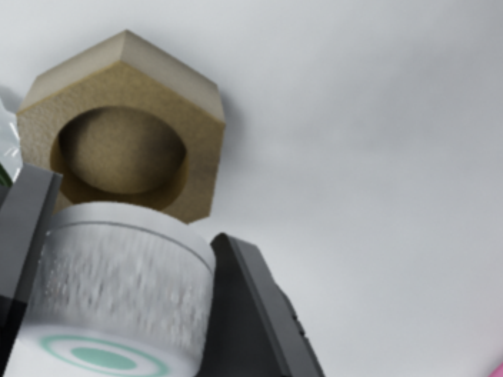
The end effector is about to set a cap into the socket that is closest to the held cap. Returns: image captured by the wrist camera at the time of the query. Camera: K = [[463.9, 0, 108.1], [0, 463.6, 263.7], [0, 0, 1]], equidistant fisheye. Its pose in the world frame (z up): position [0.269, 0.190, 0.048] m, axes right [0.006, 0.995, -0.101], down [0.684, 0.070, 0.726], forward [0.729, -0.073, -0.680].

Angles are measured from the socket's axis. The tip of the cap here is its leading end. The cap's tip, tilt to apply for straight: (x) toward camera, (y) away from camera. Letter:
y

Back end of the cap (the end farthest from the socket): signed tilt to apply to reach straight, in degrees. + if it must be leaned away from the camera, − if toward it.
-17°

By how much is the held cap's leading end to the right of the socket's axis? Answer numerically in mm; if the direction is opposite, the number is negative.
4.2

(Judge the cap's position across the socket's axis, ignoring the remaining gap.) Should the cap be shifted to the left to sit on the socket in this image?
Yes

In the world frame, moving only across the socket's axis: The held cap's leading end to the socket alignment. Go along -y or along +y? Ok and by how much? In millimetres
4.9 mm -y

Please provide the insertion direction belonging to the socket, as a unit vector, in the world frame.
[0.00, 0.00, -1.00]

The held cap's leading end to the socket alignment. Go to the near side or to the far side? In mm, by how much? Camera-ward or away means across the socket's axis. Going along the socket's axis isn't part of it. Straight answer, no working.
9.2 mm to the far side

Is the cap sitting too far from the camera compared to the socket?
No

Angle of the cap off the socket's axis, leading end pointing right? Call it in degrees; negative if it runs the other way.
6

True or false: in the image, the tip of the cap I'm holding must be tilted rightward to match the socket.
False

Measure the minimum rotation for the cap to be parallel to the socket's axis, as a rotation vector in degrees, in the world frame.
[-7, -16, 0]

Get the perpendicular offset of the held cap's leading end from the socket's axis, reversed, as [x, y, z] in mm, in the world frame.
[8.9, -4.9, 0.0]
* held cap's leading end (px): (129, 251)
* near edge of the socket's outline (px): (125, 106)
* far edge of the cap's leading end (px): (125, 286)
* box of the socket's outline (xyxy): [49, 105, 188, 220]
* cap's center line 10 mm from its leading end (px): (116, 304)
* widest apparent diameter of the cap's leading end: 173 px
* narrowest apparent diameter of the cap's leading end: 83 px
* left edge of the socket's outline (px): (49, 160)
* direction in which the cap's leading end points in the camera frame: [0.22, -0.87, 0.43]
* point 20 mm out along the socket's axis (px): (110, 221)
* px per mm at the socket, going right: 4.1
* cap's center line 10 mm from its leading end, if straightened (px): (124, 296)
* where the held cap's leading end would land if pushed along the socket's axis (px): (140, 138)
